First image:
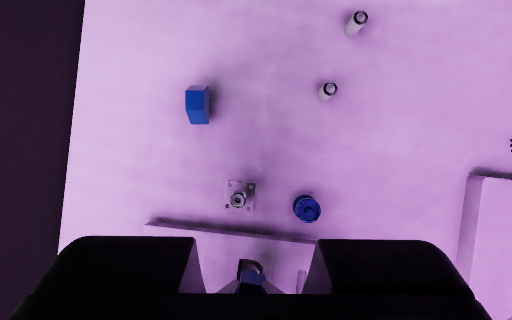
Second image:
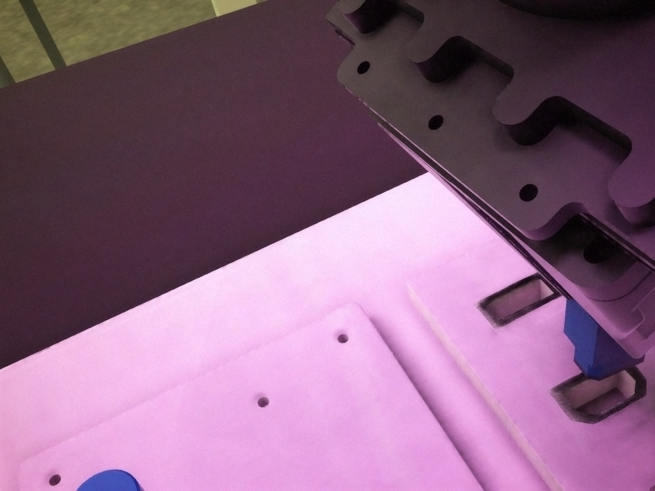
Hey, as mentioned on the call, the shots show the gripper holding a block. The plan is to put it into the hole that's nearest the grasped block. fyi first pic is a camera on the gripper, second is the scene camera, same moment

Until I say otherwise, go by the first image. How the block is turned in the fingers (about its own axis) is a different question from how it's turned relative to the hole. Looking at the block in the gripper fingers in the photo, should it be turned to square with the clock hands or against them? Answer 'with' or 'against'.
against
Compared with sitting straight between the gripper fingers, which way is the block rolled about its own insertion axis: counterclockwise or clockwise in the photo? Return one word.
clockwise
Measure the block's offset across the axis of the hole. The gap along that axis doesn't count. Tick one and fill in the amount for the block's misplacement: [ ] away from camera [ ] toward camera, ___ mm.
Toward camera, 2.0 mm
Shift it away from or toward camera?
Away
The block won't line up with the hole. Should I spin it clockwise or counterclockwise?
Spin it 4° counterclockwise.
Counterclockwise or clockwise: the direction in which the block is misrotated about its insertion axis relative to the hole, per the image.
clockwise
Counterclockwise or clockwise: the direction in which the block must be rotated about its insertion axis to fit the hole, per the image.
counterclockwise
